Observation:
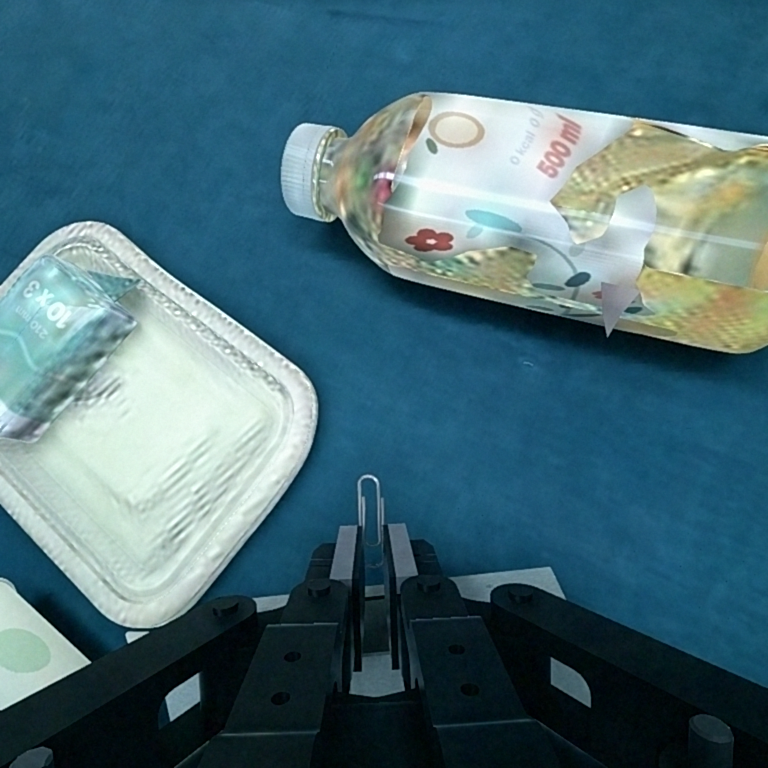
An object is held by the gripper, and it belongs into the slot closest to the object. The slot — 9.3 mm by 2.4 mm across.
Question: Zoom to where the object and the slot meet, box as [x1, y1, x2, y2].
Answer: [280, 410, 500, 630]
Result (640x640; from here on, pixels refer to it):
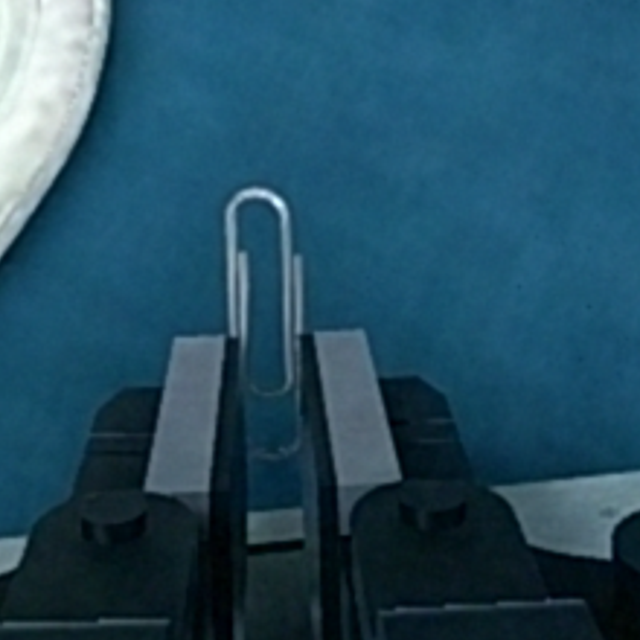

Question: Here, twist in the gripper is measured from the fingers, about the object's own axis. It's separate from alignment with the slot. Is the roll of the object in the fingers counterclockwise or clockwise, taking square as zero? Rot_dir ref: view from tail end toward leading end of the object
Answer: Clockwise

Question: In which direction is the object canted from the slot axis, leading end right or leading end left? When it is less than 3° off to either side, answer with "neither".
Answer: Left

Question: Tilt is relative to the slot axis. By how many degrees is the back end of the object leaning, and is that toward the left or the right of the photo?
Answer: 8°, toward the right.

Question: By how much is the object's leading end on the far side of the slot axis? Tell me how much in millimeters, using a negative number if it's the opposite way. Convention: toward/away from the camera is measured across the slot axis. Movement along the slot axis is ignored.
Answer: -4.8

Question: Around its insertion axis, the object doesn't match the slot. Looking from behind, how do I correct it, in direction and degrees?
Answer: Counter-clockwise by 9°

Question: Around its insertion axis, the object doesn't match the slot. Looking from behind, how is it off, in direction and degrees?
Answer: Clockwise by 9°
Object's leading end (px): [271, 460]
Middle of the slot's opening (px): [263, 548]
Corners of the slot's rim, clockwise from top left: [222, 546], [307, 538], [305, 549], [219, 558]
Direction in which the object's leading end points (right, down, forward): [0.03, 1.00, 0.09]
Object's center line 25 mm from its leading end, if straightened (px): [230, 225]
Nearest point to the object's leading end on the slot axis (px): [245, 445]
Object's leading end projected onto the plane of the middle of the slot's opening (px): [289, 566]
